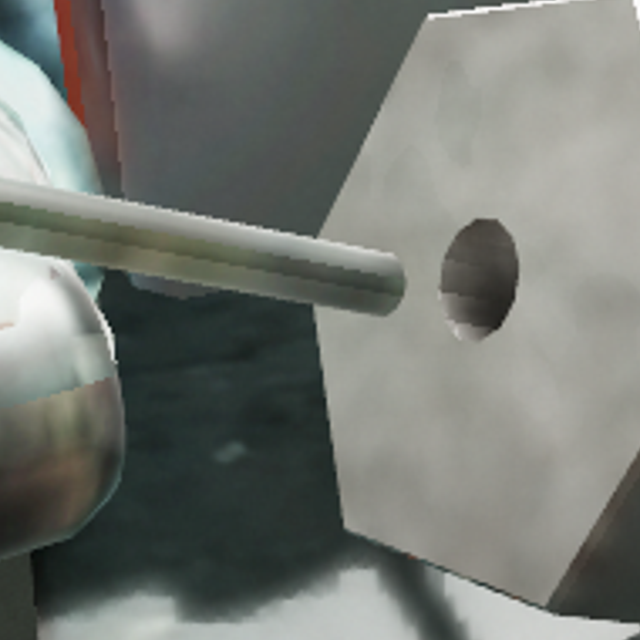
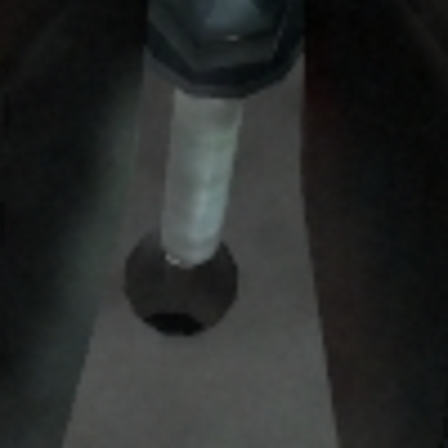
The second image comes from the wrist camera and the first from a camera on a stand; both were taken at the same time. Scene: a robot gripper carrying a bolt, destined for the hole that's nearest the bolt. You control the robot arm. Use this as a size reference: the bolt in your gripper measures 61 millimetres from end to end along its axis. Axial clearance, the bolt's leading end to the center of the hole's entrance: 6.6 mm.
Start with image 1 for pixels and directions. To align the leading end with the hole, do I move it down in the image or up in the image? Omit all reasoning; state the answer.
Up
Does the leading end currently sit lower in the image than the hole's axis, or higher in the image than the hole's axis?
Lower
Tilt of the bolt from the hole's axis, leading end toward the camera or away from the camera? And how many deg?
0°
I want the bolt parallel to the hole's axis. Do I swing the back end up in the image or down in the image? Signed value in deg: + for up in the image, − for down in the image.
0
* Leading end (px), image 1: (391, 286)
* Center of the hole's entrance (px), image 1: (477, 279)
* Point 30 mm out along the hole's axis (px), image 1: (86, 198)
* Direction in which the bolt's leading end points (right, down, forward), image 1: [0.90, 0.21, 0.38]
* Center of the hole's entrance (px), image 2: (180, 279)
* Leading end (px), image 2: (190, 238)
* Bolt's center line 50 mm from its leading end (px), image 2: (217, 32)
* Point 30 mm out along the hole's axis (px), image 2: (194, 180)
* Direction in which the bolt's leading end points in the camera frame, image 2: [-0.05, 0.23, 0.97]
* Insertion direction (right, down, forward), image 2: [-0.06, 0.22, 0.97]
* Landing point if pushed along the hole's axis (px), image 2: (187, 258)
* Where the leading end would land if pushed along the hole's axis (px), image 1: (471, 302)
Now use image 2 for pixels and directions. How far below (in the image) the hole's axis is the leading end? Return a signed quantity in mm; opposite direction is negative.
-1.6
